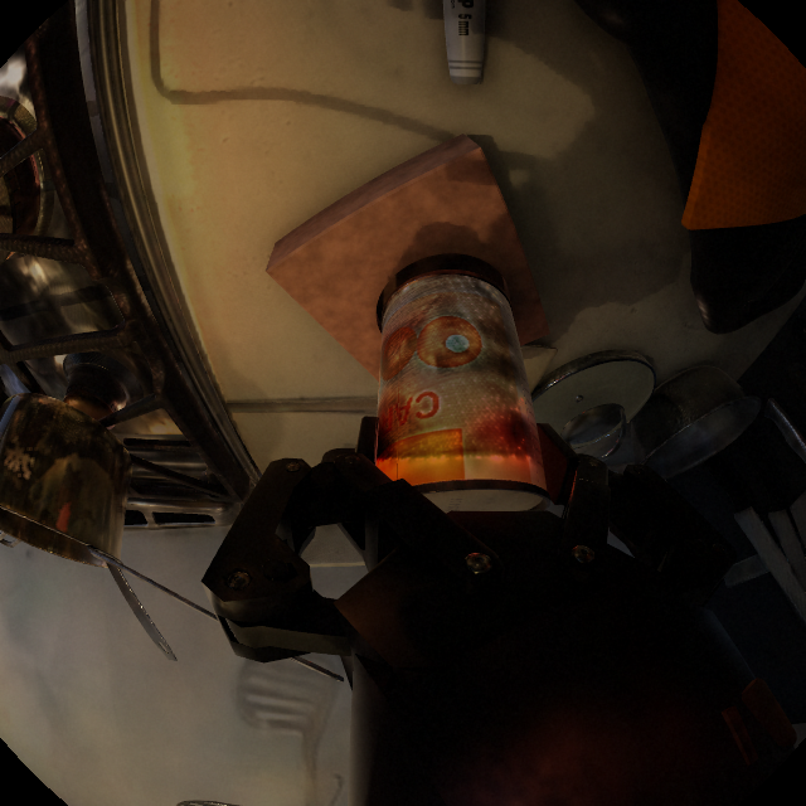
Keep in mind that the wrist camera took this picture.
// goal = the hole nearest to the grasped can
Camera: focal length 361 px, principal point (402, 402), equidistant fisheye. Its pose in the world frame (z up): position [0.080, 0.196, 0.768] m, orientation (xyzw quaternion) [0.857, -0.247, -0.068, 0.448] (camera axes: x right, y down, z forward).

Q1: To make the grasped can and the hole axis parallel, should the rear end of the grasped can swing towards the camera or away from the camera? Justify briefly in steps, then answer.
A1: If it were straight, the grasped can would be seen about 43° from end-on
It's seen about 46° from end-on
Its rear end leans 46 - 43 = 3° away from the camera, so its leading end points towards the camera
Answer: towards

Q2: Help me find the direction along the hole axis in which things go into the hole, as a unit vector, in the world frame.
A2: [0.00, 0.00, -1.00]

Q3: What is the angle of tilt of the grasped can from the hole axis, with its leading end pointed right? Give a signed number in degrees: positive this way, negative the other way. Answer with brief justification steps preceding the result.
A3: Leading end at (447, 321)
50 mm back along its center line: (453, 395)
If it were straight, that would be at (466, 389)
The difference has a component of 14.1 px left
At about 2.07 px/mm, that's 14.1 / 2.07 = 6.8 mm
Its rear end leans asin(6.8 / 50) = 8° that way, so its leading end points right
Answer: 8

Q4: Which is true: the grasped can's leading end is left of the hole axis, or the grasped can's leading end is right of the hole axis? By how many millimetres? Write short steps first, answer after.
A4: Leading end at (447, 321), hole at (444, 312)
Gap along the axis ≈ 8.1 mm
Pushed straight in, it lands at (444, 312)
Its miss has a component of 0.4 px right
Scale that way ≈ 1.71 px/mm
Offset = 0.4 / 1.71 = 0.2 mm
Answer: 0.2 mm right

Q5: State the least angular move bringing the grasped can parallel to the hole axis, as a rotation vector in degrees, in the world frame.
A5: [-1, 8, 0]

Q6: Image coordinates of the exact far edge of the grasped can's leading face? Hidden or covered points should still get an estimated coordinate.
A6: (459, 360)

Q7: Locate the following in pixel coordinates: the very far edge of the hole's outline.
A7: (457, 355)

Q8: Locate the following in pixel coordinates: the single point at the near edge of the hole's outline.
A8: (427, 256)

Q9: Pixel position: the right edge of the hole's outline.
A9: (509, 294)

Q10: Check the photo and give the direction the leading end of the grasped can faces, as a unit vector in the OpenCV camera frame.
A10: [0.01, -0.85, 0.52]

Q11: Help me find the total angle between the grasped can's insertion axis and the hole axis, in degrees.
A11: 8
